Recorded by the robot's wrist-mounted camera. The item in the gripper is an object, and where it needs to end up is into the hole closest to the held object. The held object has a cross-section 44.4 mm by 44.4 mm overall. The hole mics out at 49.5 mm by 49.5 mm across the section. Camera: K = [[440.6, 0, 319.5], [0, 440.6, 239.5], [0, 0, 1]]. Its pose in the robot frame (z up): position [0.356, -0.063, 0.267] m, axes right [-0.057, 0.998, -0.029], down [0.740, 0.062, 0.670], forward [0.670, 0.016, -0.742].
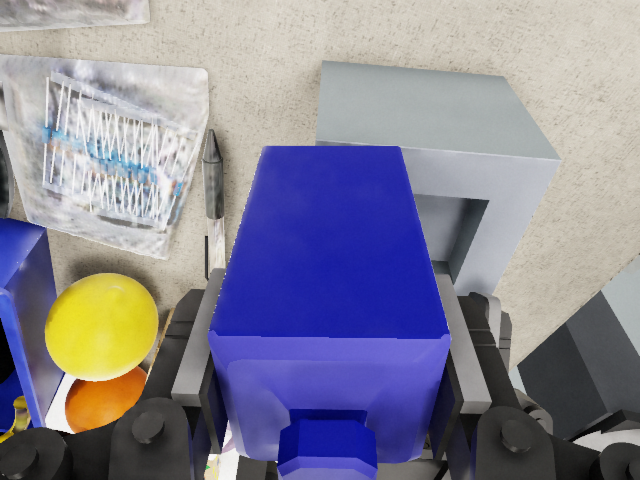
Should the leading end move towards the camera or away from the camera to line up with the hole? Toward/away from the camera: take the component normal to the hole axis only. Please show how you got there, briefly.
Leading end at [331, 203], hole at [412, 241]
Gap along the axis ≈ 16.1 mm
Pushed straight in, it lands at [331, 177]
Its miss has a component of 72.3 px towards the camera
Scale that way ≈ 1.97 px/mm
Offset = 72.3 / 1.97 = 36.7 mm
Answer: Away
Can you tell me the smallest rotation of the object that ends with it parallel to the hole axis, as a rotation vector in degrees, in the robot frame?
[0, 4, 0]
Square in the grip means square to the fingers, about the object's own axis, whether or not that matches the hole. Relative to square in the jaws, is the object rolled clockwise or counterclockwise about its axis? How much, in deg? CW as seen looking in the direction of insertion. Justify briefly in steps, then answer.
Across its leading end, its midline runs from [267, 202] to [395, 203]
Square in the fingers, that would run from [267, 201] to [394, 205]
So it's rolled about 2° counterclockwise
Answer: Counterclockwise, 2 degrees
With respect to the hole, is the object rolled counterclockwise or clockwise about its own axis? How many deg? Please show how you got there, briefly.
Across its leading end, its midline runs from [267, 202] to [395, 203]
Matched to the hole, that would run from [267, 198] to [394, 208]
So it's rolled about 5° counterclockwise
Answer: Counterclockwise, 5 degrees
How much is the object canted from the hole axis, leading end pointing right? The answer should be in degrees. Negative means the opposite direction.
-1
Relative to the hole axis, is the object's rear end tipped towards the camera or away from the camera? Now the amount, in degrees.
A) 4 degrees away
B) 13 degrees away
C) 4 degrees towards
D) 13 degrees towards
C
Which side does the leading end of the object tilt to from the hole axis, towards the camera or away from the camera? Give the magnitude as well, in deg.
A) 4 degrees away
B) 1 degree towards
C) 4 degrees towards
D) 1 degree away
A
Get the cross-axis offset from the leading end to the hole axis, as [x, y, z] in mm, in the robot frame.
[29.6, 36.5, 0.0]
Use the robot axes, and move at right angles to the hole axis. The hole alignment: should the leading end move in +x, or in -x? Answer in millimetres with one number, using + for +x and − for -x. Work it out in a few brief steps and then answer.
Move right ≈ 29.3 mm, along [-0.22, 0.98, 0.00]
Move away from the camera ≈ 36.8 mm, along [0.98, 0.22, 0.00]
x: 29.3 × -0.22 + 36.8 × 0.98 = 29.6 mm
Answer: 29.6
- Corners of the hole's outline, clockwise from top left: [362, 188], [490, 199], [454, 285], [347, 277]
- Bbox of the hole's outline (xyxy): [347, 188, 490, 285]
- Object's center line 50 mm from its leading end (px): [329, 308]
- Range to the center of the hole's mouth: 19.0 cm
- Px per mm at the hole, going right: 2.4
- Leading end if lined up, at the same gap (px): [417, 268]
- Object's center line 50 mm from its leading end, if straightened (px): [328, 318]
